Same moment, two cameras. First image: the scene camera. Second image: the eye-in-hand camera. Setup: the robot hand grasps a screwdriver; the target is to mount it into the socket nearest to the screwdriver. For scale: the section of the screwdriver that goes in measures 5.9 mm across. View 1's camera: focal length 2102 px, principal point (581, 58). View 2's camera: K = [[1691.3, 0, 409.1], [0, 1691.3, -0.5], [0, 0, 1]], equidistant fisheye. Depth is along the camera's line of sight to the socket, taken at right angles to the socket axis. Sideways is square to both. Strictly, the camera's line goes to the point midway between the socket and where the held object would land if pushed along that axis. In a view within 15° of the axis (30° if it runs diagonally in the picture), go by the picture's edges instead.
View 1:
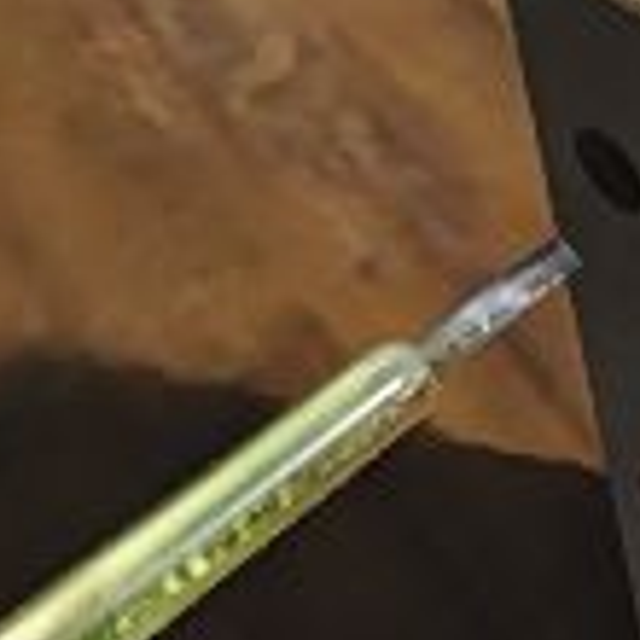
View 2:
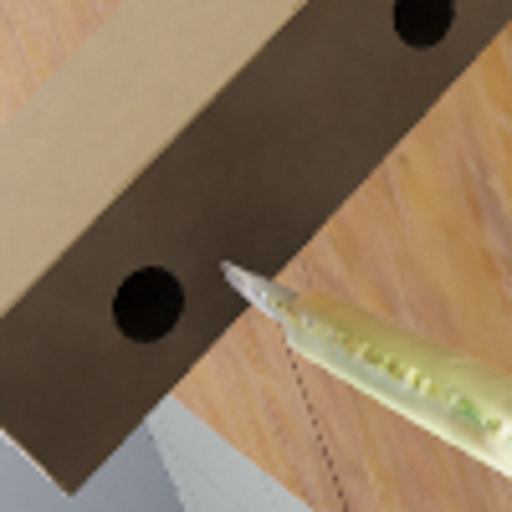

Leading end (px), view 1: (569, 249)
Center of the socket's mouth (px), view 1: (609, 169)
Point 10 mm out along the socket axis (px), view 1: (501, 253)
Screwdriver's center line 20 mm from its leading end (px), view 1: (349, 418)
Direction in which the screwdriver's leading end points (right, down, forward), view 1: [0.73, -0.52, 0.45]
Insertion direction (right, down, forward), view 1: [0.72, -0.53, 0.44]
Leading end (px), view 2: (228, 274)
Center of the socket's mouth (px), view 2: (148, 304)
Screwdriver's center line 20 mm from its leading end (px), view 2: (343, 336)
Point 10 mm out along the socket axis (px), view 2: (199, 334)
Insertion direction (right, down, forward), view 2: [-0.56, -0.10, 0.82]
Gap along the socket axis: 3.2 mm
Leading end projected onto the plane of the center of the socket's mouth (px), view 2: (212, 266)
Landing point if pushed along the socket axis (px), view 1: (601, 223)
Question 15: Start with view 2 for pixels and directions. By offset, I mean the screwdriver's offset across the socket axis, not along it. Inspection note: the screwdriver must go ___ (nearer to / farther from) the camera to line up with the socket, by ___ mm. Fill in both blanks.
Nearer to, 3.9 mm
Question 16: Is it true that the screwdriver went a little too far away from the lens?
Yes
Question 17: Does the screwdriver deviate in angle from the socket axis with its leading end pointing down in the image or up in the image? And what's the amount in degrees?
1 deg up
